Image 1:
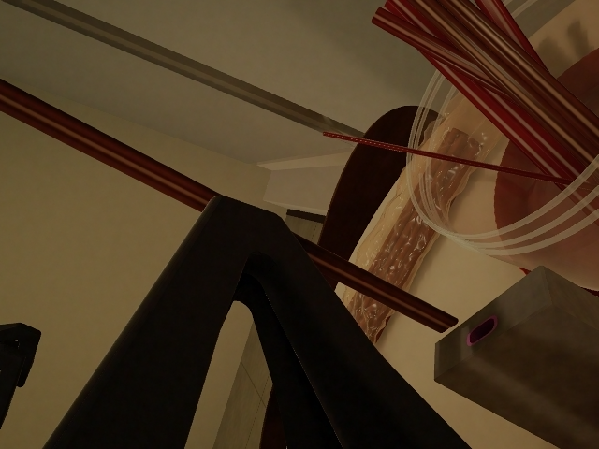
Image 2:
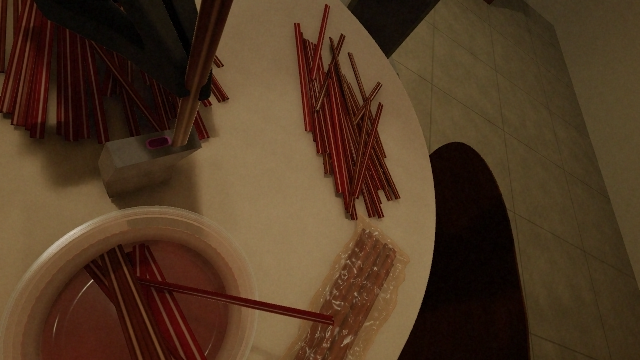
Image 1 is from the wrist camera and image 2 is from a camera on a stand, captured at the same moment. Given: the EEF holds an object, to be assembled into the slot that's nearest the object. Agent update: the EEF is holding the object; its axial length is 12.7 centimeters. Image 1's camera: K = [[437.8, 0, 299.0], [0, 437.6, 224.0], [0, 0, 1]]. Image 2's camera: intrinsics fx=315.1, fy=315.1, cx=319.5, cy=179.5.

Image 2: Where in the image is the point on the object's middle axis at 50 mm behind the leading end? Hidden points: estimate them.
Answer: (193, 88)
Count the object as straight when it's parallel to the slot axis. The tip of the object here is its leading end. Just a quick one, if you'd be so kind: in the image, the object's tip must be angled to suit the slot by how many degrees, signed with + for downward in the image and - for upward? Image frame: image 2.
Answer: -6°
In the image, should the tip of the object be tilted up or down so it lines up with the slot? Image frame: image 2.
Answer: up
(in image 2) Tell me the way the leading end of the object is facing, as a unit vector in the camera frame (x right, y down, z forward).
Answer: [-0.47, 0.22, 0.85]
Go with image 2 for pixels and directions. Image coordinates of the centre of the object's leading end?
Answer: (178, 144)
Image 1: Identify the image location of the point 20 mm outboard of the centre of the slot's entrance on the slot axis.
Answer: (403, 287)
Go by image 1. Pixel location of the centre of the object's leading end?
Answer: (448, 325)
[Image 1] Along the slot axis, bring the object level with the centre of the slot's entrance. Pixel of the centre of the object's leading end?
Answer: (462, 333)
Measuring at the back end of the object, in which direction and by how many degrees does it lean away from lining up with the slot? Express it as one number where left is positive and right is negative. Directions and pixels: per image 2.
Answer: +9°
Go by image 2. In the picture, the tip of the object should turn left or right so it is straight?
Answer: left
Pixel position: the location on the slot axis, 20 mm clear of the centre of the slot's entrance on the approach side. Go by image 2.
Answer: (169, 131)
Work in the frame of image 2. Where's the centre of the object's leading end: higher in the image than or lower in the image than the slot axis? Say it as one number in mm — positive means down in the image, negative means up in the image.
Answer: +0.5
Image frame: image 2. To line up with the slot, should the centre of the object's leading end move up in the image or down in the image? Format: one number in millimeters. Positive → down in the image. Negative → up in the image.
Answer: -0.5
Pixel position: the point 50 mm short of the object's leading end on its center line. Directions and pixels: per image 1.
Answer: (259, 228)
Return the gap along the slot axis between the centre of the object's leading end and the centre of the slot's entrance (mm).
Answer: 3.7 mm
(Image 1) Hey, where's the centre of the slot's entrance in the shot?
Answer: (481, 330)
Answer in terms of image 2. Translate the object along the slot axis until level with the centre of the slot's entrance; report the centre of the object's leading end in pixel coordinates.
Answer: (176, 146)
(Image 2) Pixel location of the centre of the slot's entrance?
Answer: (158, 142)
